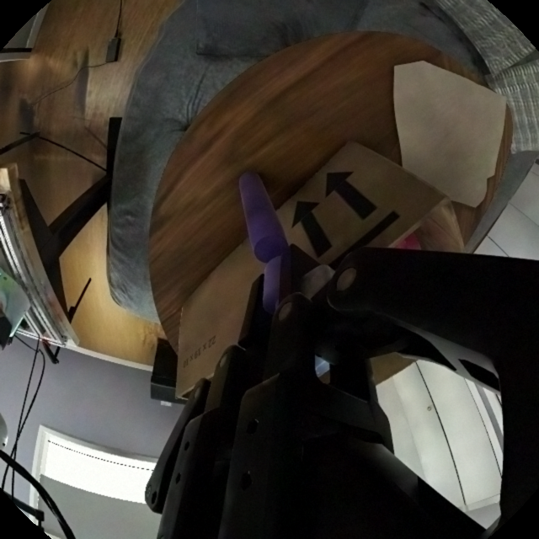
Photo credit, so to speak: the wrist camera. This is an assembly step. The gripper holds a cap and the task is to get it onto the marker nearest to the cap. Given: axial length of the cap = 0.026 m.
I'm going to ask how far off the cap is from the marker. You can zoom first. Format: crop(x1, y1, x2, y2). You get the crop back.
crop(230, 190, 330, 290)
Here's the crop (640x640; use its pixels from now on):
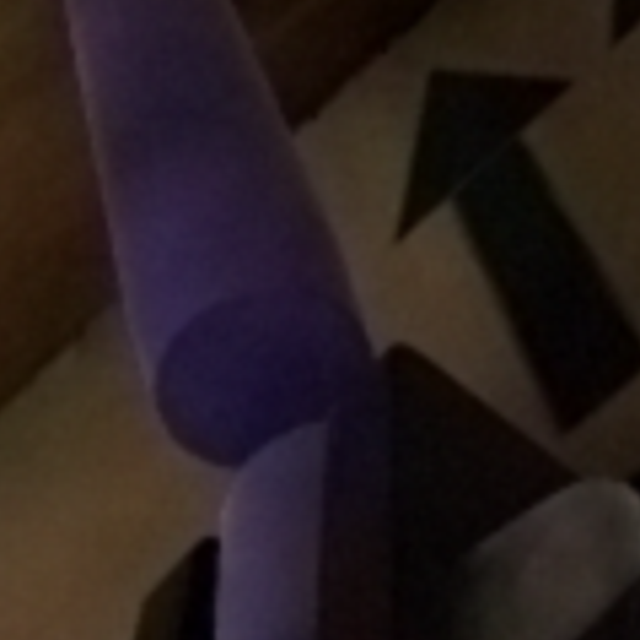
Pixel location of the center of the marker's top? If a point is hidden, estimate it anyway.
(265,384)
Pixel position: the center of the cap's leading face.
(338,513)
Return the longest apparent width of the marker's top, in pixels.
229 px
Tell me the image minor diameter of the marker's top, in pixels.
180 px
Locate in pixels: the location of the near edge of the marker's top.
(237,292)
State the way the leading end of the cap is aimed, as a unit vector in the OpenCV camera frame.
[-0.04, -0.60, 0.80]
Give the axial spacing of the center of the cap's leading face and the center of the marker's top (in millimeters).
7.4 mm
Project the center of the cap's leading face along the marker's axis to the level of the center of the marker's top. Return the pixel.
(317,444)
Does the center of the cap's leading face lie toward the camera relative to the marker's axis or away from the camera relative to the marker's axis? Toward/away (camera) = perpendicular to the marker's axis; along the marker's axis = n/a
away
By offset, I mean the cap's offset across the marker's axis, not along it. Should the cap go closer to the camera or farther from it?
Closer
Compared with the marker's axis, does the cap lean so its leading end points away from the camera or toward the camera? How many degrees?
away, 6°
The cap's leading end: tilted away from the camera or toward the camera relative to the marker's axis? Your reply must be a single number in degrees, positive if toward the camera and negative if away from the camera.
-6
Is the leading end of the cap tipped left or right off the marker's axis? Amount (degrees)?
right, 6°
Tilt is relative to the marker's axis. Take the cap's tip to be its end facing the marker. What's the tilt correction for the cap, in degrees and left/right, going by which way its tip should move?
6° left
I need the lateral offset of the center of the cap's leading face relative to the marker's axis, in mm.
7.0 mm
